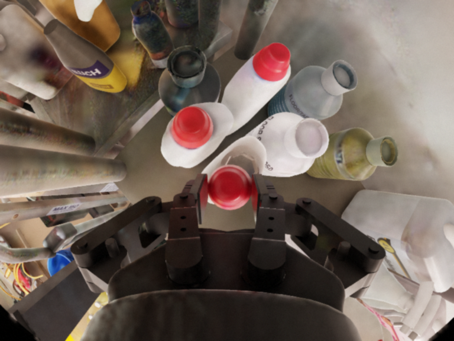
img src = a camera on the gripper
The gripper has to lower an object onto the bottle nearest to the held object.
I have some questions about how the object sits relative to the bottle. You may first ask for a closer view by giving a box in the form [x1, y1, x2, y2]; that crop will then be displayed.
[150, 120, 280, 250]
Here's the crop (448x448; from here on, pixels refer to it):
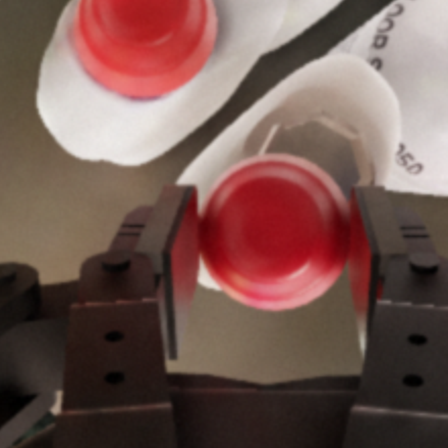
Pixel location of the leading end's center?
(274, 231)
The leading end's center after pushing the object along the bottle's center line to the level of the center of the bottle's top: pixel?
(272, 230)
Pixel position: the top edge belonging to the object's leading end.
(274, 153)
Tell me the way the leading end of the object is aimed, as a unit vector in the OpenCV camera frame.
[0.05, 0.09, 1.00]
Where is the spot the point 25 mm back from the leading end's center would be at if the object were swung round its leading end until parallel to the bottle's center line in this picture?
(291, 242)
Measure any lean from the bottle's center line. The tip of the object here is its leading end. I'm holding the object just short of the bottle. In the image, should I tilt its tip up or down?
Up
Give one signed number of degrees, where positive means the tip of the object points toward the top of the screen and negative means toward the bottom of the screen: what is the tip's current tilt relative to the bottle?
-5
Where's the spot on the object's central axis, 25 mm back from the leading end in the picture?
(270, 230)
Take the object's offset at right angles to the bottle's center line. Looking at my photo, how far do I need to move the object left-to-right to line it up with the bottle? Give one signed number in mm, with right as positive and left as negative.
+11 mm
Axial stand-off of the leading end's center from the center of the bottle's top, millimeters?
Unclear when looking along the axis: probably 0 to 14 mm. A look from the side would settle it.
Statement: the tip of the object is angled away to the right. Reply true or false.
true
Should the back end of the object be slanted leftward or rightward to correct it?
It should be slanted rightward.
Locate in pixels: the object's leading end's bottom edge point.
(274, 309)
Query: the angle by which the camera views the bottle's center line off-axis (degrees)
11°
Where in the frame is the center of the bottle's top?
(318, 172)
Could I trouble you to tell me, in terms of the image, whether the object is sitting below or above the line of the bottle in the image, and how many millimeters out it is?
Below, 13 mm
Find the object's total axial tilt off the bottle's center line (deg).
11°
